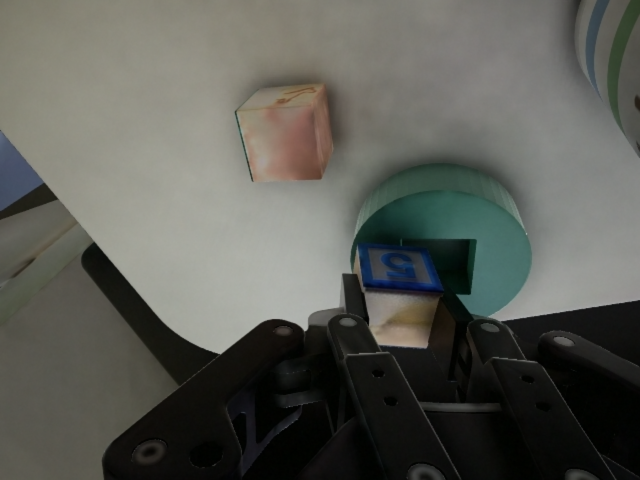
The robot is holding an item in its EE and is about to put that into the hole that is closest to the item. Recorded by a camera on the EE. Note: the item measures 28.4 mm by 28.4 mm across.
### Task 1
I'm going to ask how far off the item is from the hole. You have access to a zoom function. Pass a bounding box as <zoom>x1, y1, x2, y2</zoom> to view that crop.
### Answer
<zoom>200, 100, 530, 430</zoom>
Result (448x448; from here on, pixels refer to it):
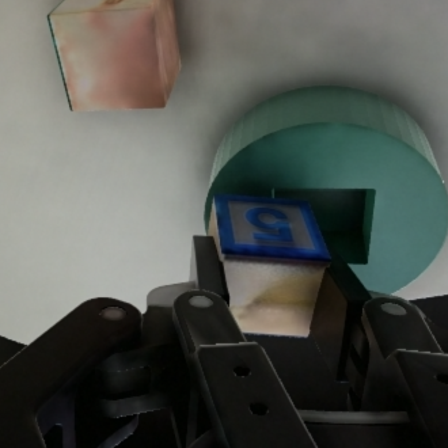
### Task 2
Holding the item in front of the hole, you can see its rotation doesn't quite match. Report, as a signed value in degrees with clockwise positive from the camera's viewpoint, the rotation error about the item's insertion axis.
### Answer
+12 degrees
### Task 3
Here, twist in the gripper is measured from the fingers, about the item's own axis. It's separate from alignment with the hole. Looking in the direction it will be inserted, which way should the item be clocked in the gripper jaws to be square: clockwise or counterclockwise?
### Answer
Counterclockwise
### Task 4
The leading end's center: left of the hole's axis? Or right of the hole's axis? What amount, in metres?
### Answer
left, 0.0206 m
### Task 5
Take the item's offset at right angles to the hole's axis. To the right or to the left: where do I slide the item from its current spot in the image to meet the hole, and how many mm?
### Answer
To the right, 20.6 mm
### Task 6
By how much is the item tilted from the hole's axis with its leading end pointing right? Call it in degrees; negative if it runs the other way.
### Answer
-11
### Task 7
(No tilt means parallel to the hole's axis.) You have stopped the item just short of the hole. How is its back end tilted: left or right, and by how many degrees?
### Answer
Right, 11°
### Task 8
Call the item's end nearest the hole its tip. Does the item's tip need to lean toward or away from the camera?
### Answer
It needs to lean toward the camera.
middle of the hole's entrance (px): (321, 227)
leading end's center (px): (253, 235)
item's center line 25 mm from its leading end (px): (265, 289)
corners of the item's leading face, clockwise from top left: (213, 192), (308, 199), (289, 273), (202, 267)
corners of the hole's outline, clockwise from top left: (272, 188), (376, 188), (367, 264), (273, 261)
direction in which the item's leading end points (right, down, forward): [0.01, -0.52, 0.86]
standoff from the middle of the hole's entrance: 0.0066 m
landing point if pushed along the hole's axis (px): (254, 221)
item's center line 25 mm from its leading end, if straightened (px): (248, 293)
